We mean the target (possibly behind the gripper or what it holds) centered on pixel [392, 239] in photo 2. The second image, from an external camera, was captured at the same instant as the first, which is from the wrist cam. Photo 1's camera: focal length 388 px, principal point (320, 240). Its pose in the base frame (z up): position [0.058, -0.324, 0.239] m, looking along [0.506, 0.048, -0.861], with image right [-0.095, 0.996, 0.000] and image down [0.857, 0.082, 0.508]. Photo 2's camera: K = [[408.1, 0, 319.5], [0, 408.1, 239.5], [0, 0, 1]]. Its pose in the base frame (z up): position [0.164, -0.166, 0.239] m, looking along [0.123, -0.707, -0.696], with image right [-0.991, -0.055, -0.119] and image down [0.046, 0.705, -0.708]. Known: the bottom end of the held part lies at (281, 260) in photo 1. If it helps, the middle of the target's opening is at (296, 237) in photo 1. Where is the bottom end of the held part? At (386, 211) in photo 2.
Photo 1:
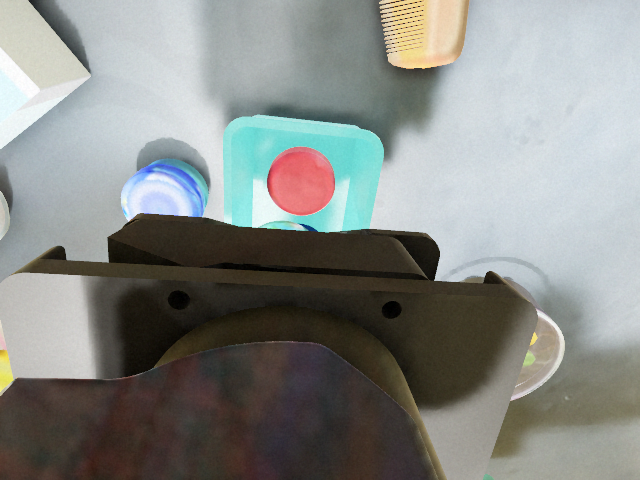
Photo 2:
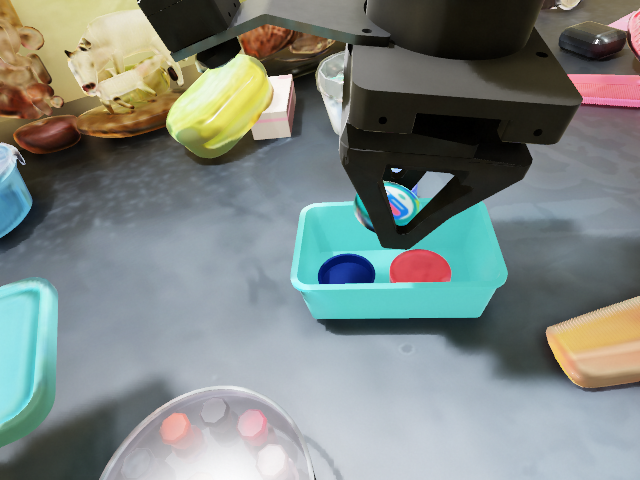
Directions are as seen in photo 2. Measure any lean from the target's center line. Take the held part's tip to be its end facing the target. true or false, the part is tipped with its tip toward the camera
false

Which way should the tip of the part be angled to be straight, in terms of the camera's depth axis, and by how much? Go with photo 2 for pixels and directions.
Toward the camera, 2.9°

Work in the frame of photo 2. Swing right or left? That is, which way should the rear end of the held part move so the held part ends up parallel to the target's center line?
Left

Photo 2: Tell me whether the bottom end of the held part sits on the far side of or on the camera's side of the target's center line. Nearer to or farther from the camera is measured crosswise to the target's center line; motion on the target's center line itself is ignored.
Far side
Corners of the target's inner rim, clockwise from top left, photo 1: (231, 124), (378, 140), (344, 322), (232, 313)
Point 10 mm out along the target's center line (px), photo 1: (294, 248)
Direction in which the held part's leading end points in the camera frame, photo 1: [-0.09, -0.27, 0.96]
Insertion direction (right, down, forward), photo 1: [0.00, -0.51, 0.86]
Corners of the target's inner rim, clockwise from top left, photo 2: (306, 207), (477, 199), (503, 280), (295, 285)
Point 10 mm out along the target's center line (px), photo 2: (392, 226)
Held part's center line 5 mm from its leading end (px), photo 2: (389, 204)
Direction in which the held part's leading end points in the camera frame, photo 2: [-0.15, 0.65, 0.75]
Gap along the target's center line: 16 mm
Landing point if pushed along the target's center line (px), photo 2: (386, 232)
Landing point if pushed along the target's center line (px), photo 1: (284, 241)

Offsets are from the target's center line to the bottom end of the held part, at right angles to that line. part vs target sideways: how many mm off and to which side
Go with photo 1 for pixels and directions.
5 mm, left
